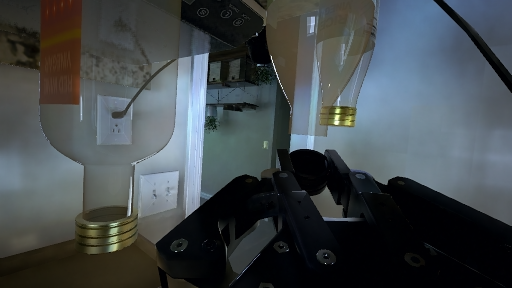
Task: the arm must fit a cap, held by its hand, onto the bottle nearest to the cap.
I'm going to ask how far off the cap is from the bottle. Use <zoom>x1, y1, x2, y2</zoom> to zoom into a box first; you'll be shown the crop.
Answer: <zoom>280, 110, 380, 210</zoom>
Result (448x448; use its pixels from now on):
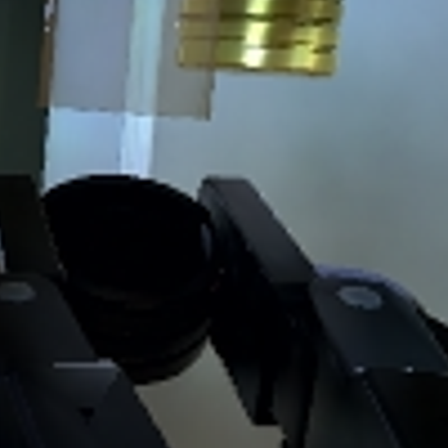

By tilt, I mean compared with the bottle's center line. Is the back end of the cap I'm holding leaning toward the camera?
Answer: No.

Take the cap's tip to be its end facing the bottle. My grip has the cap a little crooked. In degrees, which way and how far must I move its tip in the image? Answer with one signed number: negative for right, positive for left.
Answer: 3°

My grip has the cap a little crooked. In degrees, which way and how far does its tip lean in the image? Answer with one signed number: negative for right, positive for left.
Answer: -3°
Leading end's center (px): (125, 232)
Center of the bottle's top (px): (122, 112)
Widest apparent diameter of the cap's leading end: 203 px
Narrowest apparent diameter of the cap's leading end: 125 px
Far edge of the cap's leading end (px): (133, 174)
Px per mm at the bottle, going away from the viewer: 0.1
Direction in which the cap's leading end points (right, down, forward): [0.00, -0.81, -0.59]
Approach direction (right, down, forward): [0.07, -1.00, -0.06]
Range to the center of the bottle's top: 15.8 cm
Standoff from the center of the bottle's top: 18 mm
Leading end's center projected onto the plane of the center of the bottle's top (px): (136, 113)
